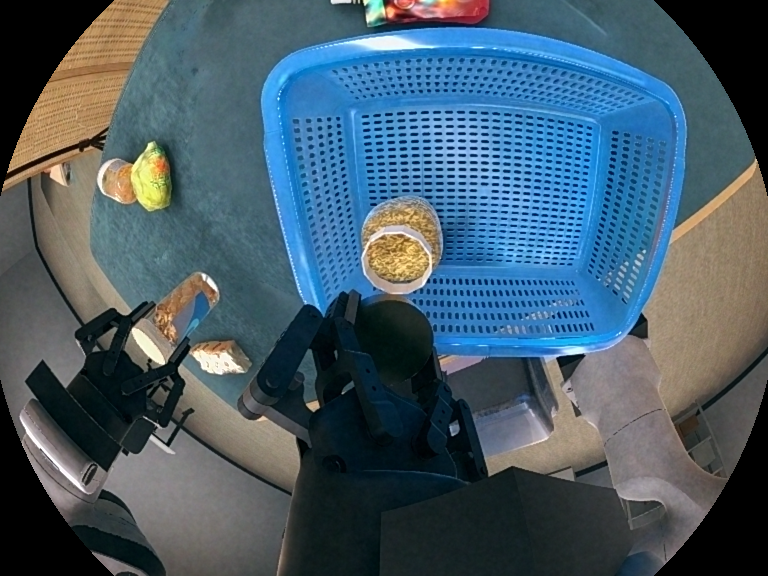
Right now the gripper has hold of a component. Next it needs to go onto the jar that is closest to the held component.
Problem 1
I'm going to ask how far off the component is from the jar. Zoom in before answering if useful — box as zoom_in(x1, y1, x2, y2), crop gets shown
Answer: zoom_in(240, 160, 500, 420)
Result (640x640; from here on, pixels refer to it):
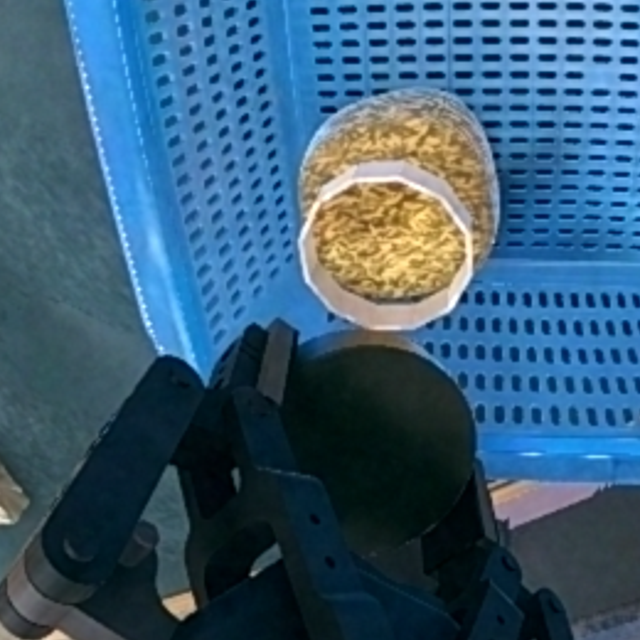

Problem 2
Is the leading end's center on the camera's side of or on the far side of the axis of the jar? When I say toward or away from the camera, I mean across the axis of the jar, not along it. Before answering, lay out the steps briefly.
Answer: Leading end at (352, 433), jar at (384, 258)
Gap along the axis ≈ 50.9 mm
Pushed straight on, it lands at (376, 334)
Its miss has a component of 76.0 px away from the camera
Scale that way ≈ 2.51 px/mm
Offset = 76.0 / 2.51 = 30.3 mm
Final answer: Far side

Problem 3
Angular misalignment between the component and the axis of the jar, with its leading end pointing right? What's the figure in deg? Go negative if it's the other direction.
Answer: -16

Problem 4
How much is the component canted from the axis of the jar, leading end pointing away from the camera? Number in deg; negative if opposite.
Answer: 22

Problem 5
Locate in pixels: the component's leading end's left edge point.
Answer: (242, 416)

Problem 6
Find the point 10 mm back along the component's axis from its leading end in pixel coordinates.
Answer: (358, 448)

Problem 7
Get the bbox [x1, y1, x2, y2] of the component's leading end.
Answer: [241, 327, 457, 526]

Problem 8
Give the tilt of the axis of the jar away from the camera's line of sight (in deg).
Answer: 29

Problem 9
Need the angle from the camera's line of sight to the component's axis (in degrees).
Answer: 27

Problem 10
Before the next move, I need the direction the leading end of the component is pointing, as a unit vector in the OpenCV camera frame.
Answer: [-0.18, -0.26, 0.95]

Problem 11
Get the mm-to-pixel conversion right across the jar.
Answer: 3.1

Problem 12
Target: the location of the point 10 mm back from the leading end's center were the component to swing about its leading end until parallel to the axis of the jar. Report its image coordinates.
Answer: (346, 457)

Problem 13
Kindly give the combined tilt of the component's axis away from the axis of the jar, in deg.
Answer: 27
